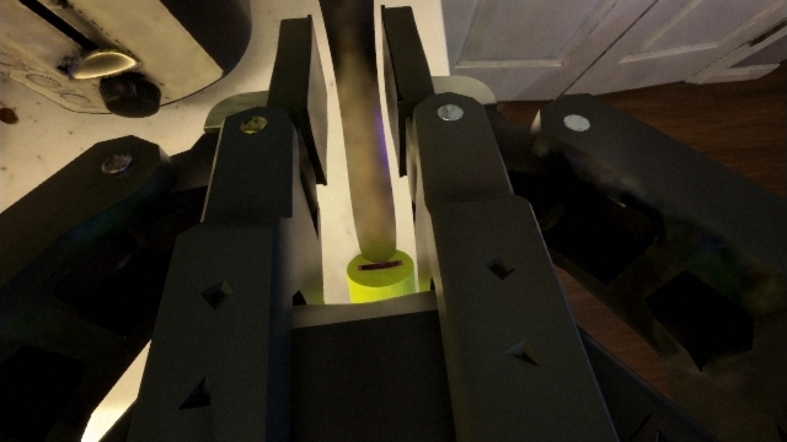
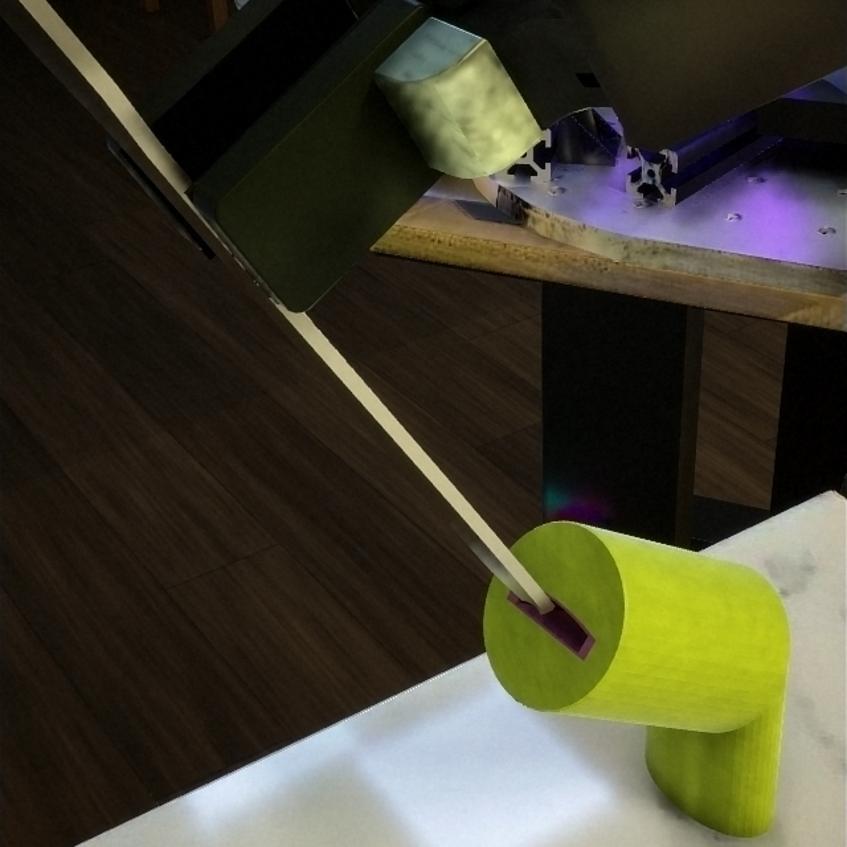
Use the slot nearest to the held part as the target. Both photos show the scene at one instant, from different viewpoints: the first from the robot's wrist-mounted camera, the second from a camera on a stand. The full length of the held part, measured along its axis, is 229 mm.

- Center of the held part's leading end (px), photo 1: [379, 260]
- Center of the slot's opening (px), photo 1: [380, 266]
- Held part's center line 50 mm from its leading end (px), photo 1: [371, 194]
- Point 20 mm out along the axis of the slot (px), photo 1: [376, 231]
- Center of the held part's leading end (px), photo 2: [538, 603]
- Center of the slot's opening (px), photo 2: [551, 615]
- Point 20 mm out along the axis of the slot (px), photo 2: [472, 600]
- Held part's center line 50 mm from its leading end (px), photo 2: [403, 447]
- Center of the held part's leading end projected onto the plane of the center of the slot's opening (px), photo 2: [554, 606]
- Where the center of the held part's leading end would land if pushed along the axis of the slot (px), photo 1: [380, 267]
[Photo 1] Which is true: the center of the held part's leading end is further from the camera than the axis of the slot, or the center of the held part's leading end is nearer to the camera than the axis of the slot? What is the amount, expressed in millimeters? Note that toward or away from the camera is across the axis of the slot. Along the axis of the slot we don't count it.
Nearer, 1.7 mm
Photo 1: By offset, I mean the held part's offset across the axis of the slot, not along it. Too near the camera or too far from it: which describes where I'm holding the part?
Too near the camera.
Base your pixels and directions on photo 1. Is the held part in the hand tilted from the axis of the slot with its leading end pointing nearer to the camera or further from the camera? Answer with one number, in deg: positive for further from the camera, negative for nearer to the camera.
25
